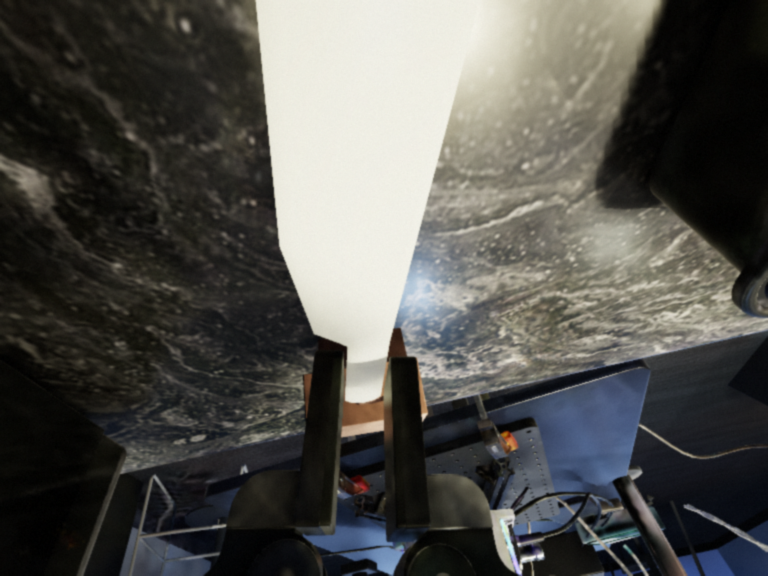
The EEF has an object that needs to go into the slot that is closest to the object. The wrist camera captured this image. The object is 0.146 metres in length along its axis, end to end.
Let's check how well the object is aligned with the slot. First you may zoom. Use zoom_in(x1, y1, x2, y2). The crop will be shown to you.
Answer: zoom_in(310, 360, 410, 460)
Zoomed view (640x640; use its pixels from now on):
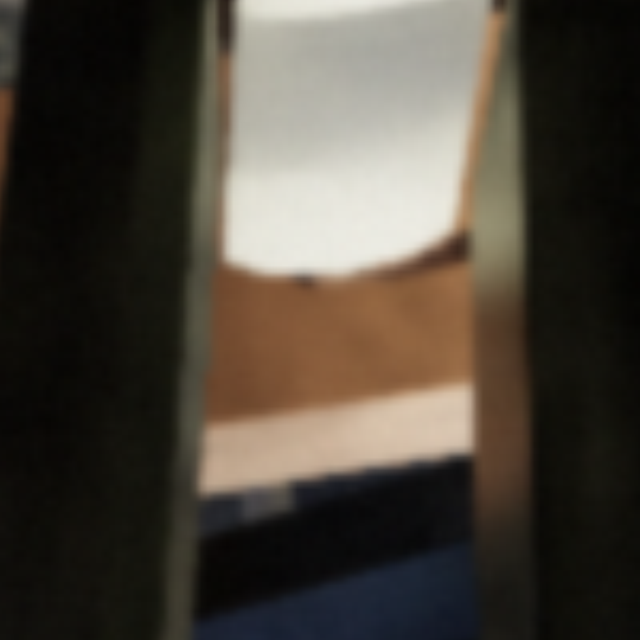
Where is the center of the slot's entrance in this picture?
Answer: (387, 261)
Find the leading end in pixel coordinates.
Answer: (341, 260)
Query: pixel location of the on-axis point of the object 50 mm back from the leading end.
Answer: (335, 44)
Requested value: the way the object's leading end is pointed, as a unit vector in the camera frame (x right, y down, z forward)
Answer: [-0.04, 0.44, 0.90]
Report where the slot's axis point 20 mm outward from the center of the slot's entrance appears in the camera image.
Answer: (372, 205)
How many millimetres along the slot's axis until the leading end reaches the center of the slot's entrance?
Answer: Hard to tell when looking along the axis: roughly 13 to 31 mm. A look from the side would help.
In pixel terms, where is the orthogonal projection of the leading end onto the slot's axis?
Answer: (367, 187)
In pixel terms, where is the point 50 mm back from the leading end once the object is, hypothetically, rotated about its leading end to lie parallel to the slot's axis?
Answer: (262, 47)
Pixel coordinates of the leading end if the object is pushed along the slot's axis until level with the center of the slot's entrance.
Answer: (365, 324)
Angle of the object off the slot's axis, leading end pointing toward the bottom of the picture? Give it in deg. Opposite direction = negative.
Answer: 0
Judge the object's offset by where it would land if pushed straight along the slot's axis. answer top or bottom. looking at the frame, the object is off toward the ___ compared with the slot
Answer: bottom
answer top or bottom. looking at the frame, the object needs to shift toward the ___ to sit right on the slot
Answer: top
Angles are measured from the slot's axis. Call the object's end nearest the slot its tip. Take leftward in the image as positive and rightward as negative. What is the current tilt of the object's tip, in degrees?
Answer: 3°
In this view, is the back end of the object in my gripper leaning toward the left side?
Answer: No
